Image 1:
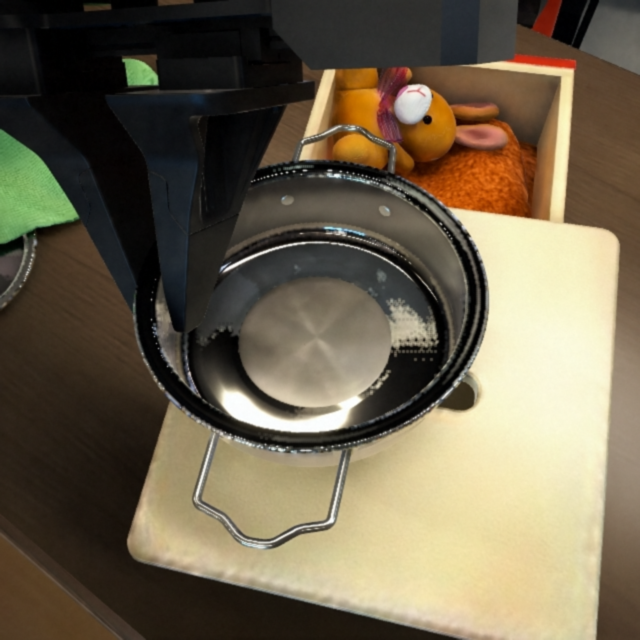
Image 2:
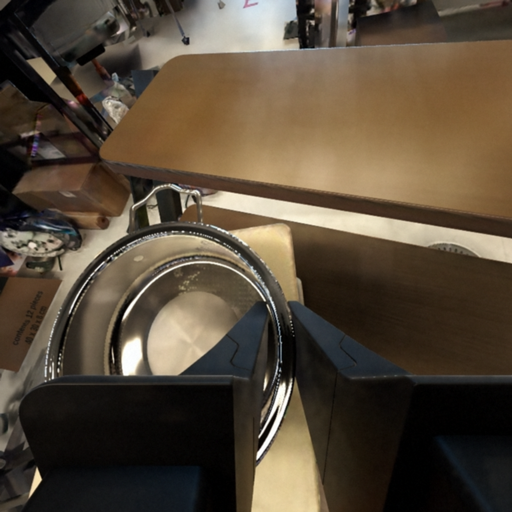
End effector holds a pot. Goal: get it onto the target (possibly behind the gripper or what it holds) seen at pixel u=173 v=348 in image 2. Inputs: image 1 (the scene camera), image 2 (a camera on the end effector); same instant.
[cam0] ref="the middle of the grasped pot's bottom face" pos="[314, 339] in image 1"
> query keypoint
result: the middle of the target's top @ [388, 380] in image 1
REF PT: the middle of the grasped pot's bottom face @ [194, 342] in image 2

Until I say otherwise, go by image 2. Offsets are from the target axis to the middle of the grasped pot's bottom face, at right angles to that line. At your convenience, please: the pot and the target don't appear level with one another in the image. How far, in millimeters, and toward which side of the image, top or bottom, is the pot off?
Toward the top, 5 mm

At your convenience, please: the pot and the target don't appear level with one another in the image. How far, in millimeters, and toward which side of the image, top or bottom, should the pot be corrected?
Toward the bottom, 5 mm

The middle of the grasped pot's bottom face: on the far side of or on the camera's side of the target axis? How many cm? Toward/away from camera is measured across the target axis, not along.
camera's side, 2.4 cm

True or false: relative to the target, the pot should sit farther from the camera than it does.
True

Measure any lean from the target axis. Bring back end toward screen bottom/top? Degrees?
Toward screen top, 10°

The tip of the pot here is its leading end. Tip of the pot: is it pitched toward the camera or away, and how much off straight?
Away, 3°

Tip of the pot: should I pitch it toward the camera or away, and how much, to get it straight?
Toward, 3°
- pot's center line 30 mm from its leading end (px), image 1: [309, 284]
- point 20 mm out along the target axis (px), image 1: [389, 361]
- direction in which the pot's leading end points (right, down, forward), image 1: [0.04, 0.54, 0.84]
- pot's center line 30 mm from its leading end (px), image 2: [158, 347]
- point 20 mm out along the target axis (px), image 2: [153, 344]
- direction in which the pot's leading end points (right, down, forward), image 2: [0.21, 0.26, 0.94]
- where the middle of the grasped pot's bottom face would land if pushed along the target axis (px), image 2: [212, 348]
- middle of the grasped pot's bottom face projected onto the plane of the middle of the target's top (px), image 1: [320, 364]

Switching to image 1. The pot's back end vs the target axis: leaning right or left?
right

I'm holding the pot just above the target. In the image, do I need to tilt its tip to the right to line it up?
Yes
